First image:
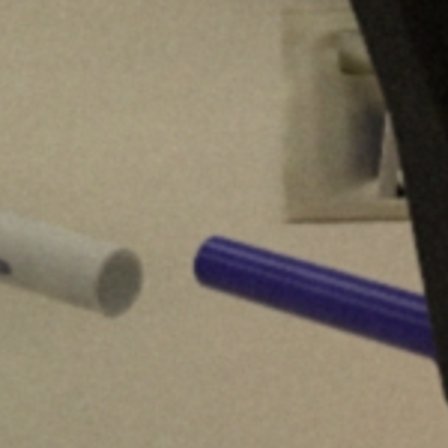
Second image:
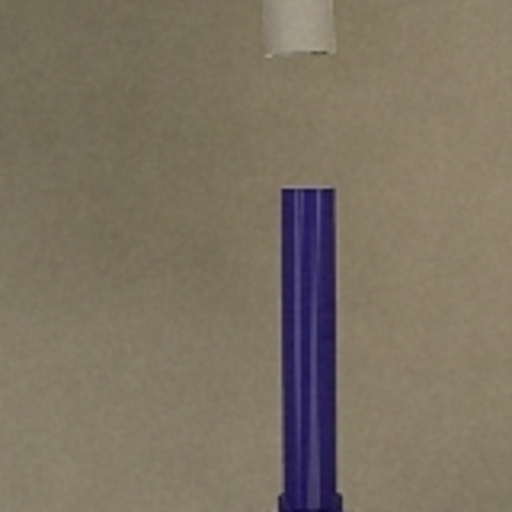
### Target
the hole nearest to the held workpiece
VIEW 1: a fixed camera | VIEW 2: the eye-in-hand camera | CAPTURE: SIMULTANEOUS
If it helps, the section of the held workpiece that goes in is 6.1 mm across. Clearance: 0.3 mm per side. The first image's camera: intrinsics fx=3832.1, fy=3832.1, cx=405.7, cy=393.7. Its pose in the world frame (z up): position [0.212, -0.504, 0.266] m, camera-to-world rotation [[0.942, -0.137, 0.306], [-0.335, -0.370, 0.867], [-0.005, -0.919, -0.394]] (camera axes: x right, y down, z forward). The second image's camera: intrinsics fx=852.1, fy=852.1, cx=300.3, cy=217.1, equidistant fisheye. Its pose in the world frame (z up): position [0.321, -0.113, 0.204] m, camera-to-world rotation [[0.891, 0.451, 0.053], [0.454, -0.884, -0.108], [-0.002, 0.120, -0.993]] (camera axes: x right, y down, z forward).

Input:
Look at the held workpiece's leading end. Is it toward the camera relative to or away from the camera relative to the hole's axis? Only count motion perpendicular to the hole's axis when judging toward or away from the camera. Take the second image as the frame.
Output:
Toward
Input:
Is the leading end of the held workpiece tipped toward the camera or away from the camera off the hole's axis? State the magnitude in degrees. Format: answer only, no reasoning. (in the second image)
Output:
Away, 1 degree
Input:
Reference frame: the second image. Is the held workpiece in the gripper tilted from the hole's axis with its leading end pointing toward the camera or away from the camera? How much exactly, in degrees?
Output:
Away, 1 degree
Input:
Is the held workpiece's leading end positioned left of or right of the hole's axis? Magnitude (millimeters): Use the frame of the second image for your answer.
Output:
Right, 0.2 mm
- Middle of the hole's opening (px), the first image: (117, 283)
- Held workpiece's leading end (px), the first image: (212, 262)
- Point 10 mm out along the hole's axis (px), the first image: (180, 303)
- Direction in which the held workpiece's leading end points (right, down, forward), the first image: [-0.73, -0.23, 0.64]
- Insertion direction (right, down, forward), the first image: [-0.76, -0.24, 0.60]
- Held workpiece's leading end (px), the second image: (307, 187)
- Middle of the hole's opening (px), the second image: (299, 54)
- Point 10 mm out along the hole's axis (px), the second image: (304, 139)
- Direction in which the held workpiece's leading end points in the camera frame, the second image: [-0.01, -1.00, -0.09]
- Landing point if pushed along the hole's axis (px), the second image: (301, 49)
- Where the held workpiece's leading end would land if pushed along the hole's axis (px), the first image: (116, 232)
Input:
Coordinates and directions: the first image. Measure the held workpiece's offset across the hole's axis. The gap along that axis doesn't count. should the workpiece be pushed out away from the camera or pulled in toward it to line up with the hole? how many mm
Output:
pushed out away from the camera, 2.8 mm
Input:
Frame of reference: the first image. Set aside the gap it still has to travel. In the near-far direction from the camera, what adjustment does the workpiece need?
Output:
Move it farther from the camera.
